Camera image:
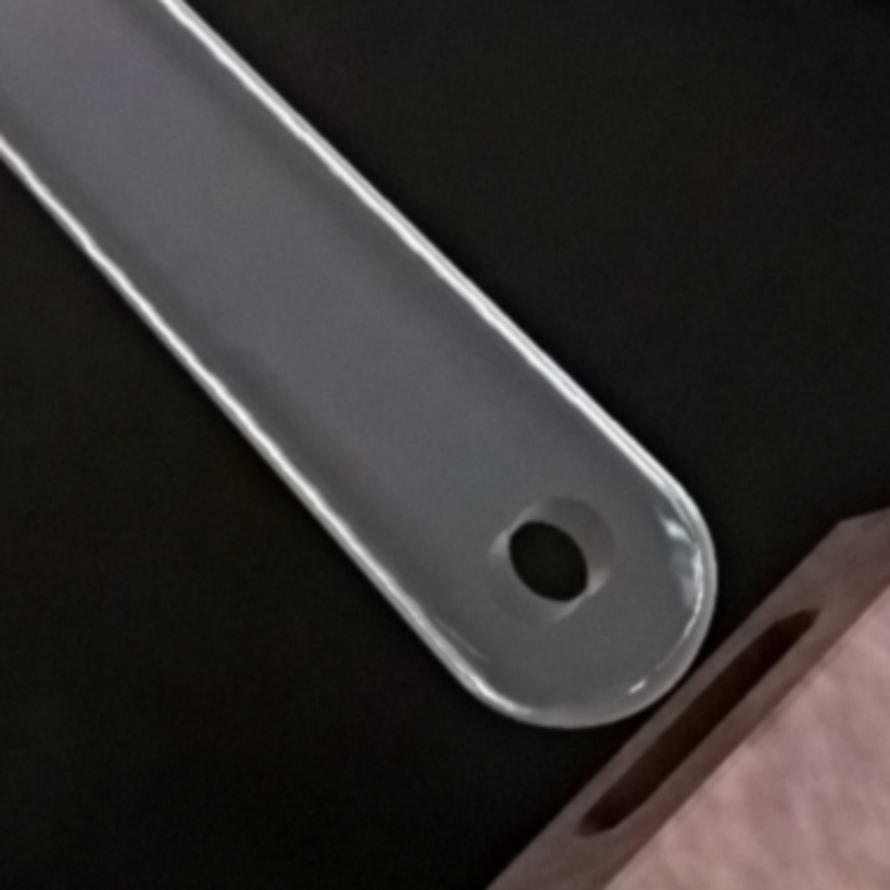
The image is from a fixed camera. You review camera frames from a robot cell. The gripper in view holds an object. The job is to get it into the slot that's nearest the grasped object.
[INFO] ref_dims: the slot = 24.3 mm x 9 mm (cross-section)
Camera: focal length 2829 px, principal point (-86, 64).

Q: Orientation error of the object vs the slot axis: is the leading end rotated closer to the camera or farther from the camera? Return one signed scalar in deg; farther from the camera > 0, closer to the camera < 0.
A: -10

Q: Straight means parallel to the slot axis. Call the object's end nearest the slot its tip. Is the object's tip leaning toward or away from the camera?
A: It's leaning toward the camera.

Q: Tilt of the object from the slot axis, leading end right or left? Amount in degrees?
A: 3° right

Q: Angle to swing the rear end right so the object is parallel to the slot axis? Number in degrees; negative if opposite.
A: 3

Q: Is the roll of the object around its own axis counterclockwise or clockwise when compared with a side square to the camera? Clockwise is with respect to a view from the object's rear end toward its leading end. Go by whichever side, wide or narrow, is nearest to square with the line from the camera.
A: counterclockwise

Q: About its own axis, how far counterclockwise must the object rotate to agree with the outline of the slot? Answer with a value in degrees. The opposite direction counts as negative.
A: 3

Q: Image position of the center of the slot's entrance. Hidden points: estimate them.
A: (697, 721)

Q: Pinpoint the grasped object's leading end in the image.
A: (671, 687)

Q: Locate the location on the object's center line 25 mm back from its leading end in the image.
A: (421, 430)

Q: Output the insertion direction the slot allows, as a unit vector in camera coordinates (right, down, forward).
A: [0.65, 0.75, -0.10]

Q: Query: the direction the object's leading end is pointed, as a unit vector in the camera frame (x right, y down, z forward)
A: [0.66, 0.70, -0.28]

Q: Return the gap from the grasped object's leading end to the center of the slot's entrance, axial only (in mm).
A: 2.9

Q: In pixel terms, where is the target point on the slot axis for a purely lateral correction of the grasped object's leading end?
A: (669, 689)

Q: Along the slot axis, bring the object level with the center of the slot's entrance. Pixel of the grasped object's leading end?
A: (699, 719)
